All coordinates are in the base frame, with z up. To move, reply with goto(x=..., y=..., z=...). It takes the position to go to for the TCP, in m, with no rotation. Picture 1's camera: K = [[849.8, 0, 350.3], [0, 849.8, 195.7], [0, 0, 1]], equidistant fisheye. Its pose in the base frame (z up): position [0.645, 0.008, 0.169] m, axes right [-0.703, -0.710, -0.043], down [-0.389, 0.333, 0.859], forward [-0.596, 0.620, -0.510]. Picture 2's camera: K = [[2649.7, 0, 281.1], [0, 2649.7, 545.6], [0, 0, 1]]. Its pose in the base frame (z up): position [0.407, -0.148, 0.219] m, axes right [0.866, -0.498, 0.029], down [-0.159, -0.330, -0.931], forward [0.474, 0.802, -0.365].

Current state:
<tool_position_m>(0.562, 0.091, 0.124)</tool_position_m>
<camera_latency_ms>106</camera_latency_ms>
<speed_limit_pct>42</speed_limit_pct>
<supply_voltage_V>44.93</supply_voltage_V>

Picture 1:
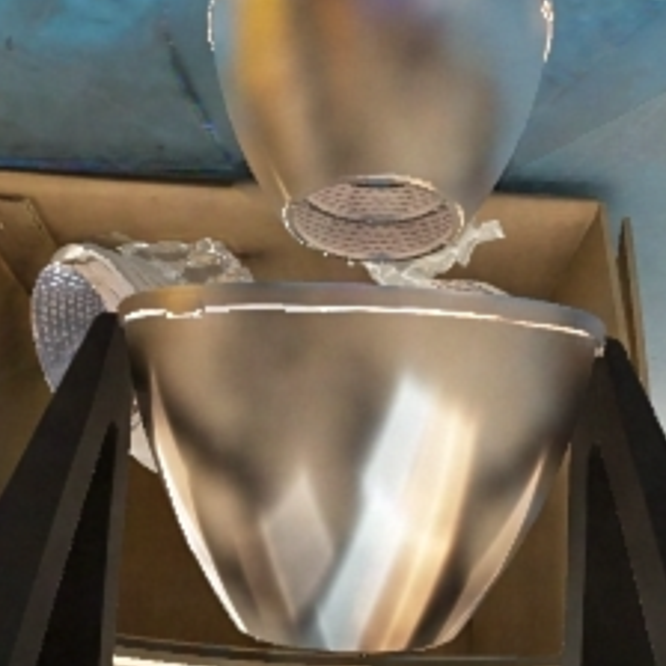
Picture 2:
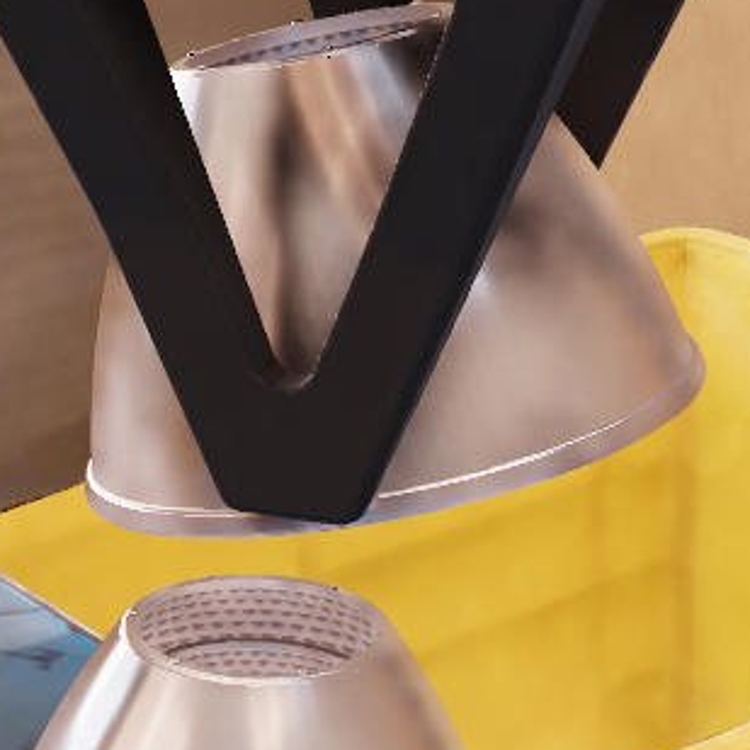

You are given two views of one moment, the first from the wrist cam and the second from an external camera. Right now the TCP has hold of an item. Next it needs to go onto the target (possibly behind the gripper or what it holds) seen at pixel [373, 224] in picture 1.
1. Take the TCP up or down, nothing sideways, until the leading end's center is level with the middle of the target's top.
goto(x=0.562, y=0.091, z=0.098)

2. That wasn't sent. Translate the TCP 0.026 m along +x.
goto(x=0.588, y=0.091, z=0.124)

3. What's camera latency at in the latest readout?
106 ms
